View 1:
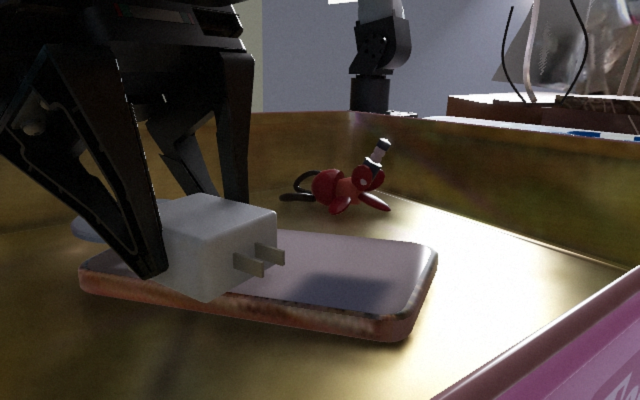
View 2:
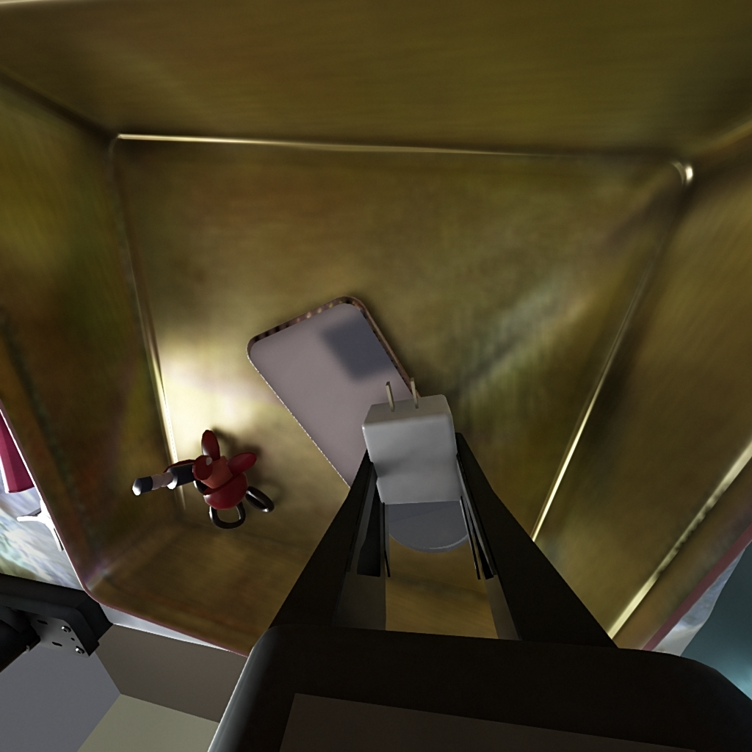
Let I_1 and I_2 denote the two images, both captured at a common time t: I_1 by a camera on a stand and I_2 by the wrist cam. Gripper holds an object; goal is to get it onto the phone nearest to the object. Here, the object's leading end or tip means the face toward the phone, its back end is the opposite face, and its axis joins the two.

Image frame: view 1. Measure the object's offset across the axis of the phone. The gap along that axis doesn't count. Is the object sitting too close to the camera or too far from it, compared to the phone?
Too close
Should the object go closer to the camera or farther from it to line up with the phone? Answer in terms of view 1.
Farther
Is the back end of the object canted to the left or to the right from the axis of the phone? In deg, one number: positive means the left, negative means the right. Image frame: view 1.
0.7
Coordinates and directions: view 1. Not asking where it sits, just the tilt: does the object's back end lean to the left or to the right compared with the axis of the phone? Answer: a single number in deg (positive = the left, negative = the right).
0.7
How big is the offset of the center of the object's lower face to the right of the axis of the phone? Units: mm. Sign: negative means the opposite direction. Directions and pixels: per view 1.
-29
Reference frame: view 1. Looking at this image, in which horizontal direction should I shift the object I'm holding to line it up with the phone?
To the right.
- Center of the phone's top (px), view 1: [269, 255]
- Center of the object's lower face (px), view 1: [204, 267]
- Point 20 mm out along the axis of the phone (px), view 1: [269, 214]
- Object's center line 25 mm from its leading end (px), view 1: [200, 212]
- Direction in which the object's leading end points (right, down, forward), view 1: [-0.02, 0.95, 0.30]
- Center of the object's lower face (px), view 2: [413, 436]
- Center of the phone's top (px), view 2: [360, 424]
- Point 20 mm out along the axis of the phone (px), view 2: [351, 442]
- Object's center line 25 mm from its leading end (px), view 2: [413, 464]
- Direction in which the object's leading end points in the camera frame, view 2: [0.15, -0.29, 0.95]
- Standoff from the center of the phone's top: 2 mm
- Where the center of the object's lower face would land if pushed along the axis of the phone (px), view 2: [413, 434]
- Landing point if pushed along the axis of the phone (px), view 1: [204, 272]
